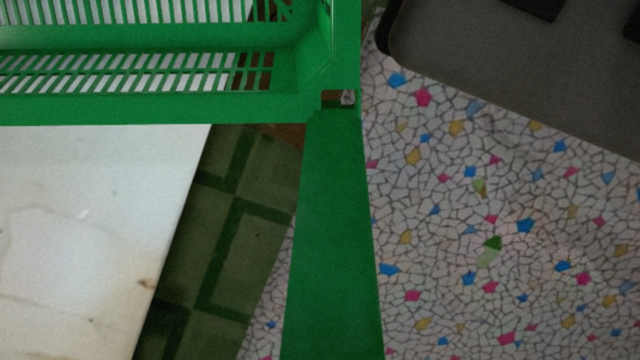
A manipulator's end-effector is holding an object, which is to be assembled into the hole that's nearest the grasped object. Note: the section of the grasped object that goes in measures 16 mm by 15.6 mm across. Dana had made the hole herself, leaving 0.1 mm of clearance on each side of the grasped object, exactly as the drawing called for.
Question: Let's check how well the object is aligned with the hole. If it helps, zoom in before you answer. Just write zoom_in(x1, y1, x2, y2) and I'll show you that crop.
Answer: zoom_in(210, 10, 400, 200)
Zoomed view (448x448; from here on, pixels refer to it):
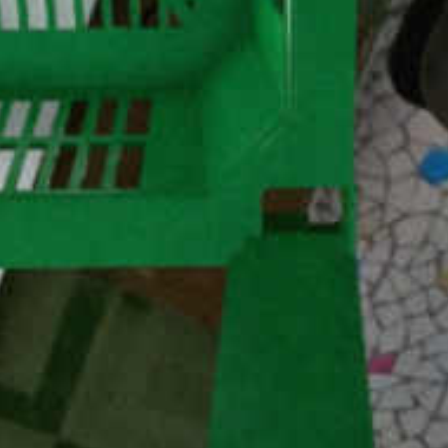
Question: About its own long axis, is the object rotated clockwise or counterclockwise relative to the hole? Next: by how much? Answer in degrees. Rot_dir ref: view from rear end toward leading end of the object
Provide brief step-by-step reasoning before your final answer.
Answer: Across its leading end, its midline runs from [246, 280] to [343, 278]
Matched to the hole, that would run from [246, 279] to [343, 279]
So it's rolled about 1° counterclockwise
Answer: 1° counterclockwise
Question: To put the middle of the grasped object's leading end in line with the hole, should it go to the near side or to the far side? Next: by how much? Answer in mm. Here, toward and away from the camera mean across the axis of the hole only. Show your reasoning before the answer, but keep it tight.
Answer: Leading end at [294, 279], hole at [304, 229]
Gap along the axis ≈ 35.2 mm
Pushed straight in, it lands at [291, 206]
Its miss has a component of 23.8 px to the near side
Scale that way ≈ 5.19 px/mm
Offset = 23.8 / 5.19 = 4.6 mm
Answer: 4.6 mm to the far side
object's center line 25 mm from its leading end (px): [294, 346]
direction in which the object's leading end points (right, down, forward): [0.02, -0.46, 0.89]
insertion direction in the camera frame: [0.01, -0.45, 0.89]
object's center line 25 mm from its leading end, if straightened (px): [297, 345]
